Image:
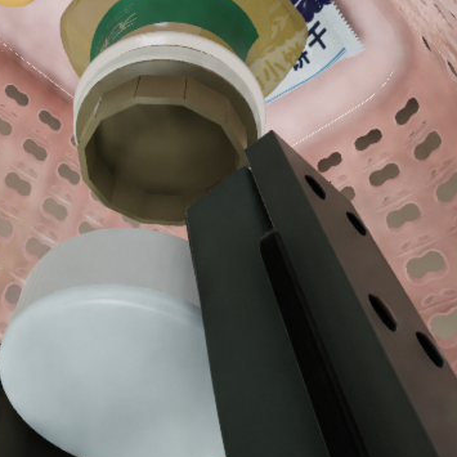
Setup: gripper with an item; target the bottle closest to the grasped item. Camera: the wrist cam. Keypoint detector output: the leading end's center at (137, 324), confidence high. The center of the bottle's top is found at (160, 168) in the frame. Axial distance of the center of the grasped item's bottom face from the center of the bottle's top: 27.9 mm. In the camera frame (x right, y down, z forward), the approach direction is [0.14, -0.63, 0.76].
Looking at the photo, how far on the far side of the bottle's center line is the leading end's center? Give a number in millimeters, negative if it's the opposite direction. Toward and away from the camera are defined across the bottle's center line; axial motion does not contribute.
9
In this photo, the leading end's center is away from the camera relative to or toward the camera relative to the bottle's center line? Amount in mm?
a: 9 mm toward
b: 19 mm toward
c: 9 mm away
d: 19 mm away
c
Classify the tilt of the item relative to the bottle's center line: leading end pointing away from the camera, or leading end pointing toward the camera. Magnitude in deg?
away, 12°
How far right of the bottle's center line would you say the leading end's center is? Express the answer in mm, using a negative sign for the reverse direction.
0
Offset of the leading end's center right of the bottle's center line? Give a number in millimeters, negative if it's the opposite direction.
0
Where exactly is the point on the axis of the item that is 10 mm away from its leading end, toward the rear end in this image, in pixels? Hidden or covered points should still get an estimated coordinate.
(128, 378)
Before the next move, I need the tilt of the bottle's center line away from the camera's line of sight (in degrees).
42°
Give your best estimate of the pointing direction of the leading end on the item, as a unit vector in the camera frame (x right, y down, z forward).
[0.15, -0.45, 0.88]
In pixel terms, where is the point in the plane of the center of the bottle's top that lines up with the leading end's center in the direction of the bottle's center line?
(154, 202)
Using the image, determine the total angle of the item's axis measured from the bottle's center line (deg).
12°
